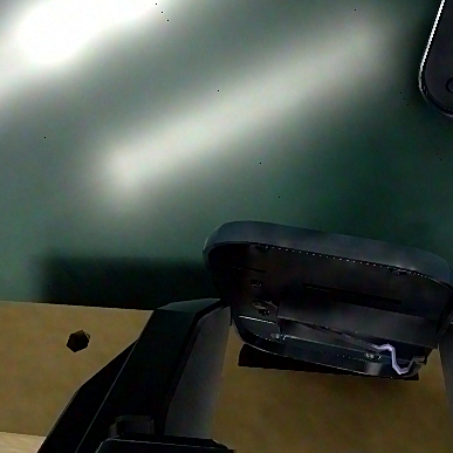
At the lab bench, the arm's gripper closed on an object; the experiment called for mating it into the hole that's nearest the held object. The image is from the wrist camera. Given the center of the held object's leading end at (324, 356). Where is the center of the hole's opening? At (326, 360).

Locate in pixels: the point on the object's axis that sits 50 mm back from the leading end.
(327, 287)
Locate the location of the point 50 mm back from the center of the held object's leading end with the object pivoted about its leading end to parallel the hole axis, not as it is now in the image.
(324, 224)
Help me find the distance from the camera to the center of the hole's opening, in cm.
15.3 cm
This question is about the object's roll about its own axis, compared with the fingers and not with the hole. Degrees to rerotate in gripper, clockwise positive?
-8.4°
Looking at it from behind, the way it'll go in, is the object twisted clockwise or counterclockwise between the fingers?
clockwise
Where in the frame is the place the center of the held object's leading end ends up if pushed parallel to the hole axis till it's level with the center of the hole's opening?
(324, 359)
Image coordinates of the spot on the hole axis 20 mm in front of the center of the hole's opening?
(326, 316)
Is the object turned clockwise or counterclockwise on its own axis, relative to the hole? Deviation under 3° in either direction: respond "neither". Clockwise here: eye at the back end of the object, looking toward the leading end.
Clockwise
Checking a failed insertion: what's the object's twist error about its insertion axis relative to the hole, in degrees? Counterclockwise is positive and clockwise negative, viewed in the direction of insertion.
-7.2°
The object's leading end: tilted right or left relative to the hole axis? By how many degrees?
Left, 0.6°
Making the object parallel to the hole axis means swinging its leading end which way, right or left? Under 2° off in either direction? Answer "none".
none
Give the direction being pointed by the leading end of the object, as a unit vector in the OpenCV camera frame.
[0.13, 0.52, 0.84]
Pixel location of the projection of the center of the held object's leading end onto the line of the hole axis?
(326, 357)
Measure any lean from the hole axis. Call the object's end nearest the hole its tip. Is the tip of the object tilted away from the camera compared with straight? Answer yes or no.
yes
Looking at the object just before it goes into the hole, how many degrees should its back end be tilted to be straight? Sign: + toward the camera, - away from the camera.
-14.5°
